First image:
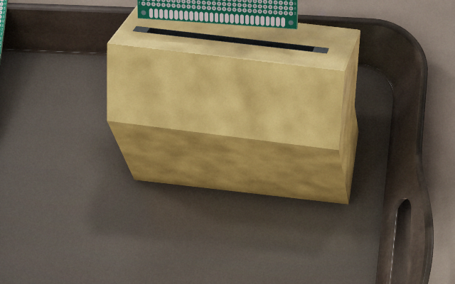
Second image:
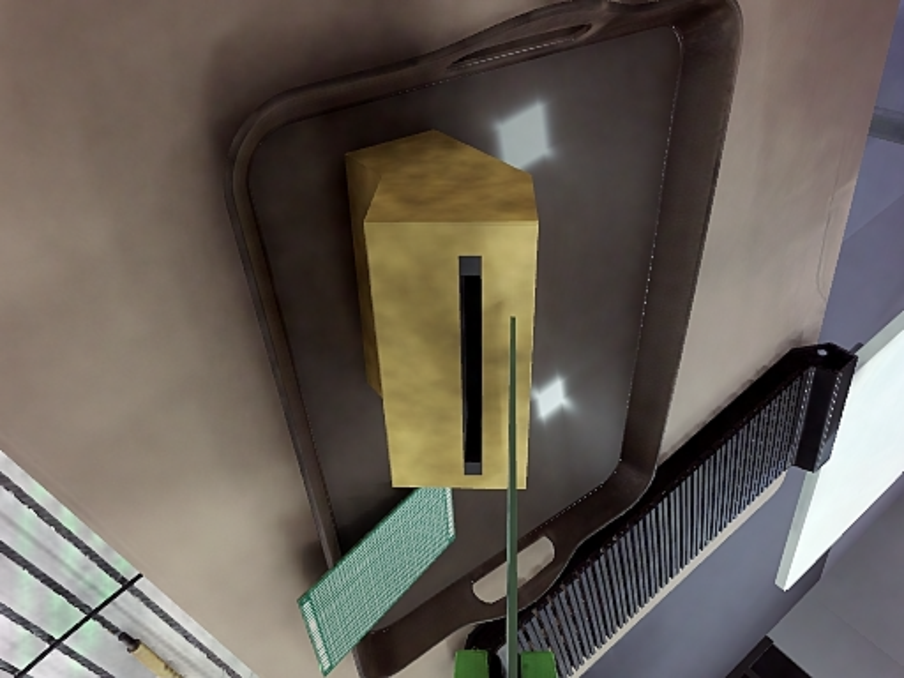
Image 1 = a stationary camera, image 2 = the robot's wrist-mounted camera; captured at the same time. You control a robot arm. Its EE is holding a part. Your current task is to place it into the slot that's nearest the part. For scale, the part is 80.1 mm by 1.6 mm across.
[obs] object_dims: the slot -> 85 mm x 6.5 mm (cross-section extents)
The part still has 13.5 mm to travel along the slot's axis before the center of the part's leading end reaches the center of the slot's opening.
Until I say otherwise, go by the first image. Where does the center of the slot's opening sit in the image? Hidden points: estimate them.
(230, 39)
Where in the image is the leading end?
(216, 23)
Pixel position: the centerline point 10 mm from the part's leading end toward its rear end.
(216, 4)
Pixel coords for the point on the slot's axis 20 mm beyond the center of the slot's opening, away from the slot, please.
(231, 2)
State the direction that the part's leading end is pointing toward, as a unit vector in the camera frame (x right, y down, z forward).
[0.00, 0.91, 0.40]
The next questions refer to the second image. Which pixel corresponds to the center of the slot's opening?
(471, 377)
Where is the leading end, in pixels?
(511, 410)
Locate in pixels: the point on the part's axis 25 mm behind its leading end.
(511, 462)
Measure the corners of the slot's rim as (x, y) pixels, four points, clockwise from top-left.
(460, 275), (480, 275), (481, 462), (464, 462)
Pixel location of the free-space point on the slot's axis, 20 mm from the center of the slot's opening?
(470, 413)
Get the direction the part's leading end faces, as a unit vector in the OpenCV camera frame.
[0.07, -0.59, 0.81]
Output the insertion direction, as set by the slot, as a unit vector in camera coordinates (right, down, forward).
[0.05, -0.55, 0.83]
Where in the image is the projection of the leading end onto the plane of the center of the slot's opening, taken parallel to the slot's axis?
(510, 386)
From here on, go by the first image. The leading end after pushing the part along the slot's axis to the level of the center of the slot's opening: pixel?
(216, 49)
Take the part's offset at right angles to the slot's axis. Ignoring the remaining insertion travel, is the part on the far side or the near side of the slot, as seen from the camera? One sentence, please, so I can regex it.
It is on the near side.
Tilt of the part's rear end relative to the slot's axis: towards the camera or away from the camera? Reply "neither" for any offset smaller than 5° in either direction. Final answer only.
neither
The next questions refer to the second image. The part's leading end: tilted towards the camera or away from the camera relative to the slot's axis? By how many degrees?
2° towards
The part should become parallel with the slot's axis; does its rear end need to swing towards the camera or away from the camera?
Towards
